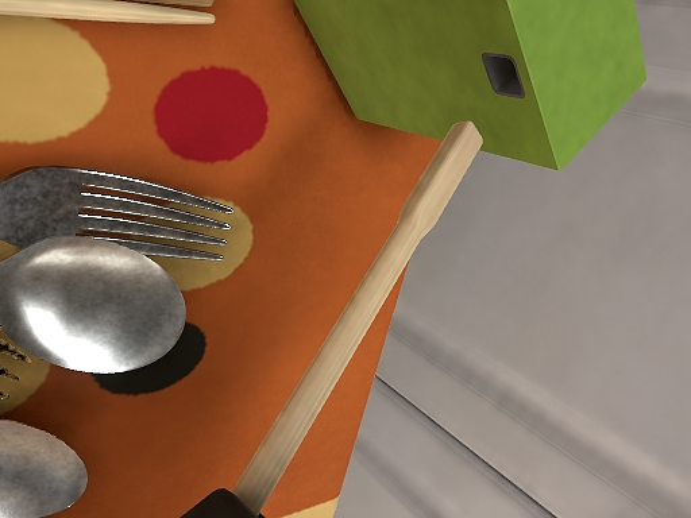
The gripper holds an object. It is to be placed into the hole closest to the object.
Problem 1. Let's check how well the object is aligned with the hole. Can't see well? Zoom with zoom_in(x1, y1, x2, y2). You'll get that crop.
zoom_in(370, 10, 550, 190)
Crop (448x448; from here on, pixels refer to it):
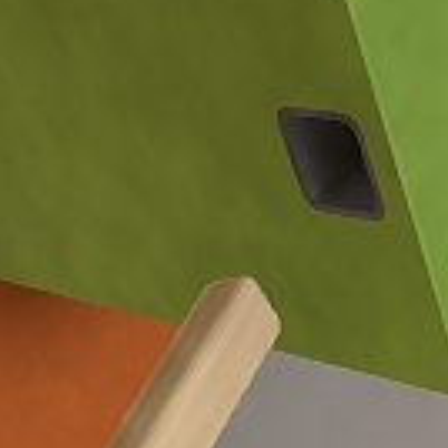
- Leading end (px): [247, 300]
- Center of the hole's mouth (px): [330, 164]
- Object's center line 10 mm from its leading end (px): [202, 375]
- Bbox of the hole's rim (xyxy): [279, 114, 381, 214]
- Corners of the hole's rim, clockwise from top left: [279, 114], [351, 121], [381, 214], [311, 203]
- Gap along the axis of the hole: 14 mm
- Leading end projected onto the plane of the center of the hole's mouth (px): [338, 211]
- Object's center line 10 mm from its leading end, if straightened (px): [177, 369]
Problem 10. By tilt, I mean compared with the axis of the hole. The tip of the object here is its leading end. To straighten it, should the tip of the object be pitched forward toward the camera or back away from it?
The tip should be pitched forward toward the camera.
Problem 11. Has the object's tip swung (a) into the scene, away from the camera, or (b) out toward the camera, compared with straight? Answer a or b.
a
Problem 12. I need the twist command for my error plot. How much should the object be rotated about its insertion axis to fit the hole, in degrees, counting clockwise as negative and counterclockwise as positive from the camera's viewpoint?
-10°
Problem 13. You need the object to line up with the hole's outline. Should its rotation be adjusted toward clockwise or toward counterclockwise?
It should be adjusted toward clockwise.
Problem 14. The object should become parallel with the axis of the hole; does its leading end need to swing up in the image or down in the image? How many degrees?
11° down
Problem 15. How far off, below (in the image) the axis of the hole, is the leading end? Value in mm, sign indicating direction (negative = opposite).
+4
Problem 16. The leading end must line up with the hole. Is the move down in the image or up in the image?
Up
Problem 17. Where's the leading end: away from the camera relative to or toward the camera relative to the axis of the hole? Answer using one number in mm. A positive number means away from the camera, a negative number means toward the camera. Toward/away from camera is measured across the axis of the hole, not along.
+4
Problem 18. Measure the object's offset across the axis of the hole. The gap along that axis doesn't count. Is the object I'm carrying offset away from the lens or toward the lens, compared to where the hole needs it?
It's offset away from the lens.
